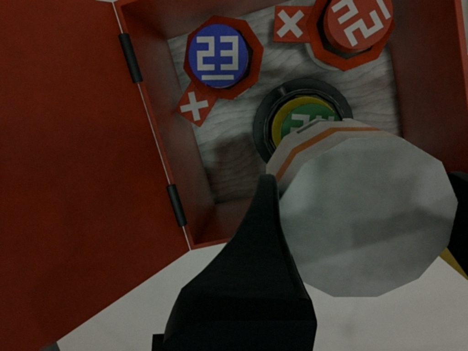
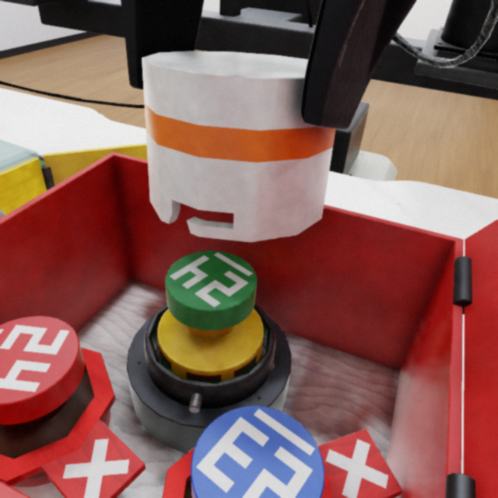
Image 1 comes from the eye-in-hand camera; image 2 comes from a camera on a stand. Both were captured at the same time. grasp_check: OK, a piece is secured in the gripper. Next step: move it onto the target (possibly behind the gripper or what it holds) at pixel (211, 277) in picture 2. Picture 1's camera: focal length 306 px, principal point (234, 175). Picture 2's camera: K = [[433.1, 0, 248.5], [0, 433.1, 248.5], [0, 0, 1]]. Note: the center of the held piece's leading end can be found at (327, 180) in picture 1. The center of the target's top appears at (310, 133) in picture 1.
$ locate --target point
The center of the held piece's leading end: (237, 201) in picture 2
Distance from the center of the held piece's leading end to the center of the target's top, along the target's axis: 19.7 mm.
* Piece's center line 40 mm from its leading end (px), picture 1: (356, 214)
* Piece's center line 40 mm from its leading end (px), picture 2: (243, 89)
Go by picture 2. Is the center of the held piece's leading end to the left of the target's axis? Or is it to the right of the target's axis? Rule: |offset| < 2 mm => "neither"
Right
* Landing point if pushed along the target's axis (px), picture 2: (235, 244)
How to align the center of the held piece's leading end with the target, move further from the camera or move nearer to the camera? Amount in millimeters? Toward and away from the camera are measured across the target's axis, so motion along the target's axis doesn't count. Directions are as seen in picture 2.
Nearer, 21.1 mm
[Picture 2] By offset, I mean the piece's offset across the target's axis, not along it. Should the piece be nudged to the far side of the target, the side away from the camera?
No
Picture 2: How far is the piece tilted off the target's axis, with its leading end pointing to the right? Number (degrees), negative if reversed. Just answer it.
0
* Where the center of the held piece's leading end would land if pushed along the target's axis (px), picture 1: (320, 172)
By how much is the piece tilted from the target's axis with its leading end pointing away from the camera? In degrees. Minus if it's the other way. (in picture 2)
-7
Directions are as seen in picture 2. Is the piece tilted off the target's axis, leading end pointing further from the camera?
No
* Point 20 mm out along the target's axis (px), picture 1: (317, 136)
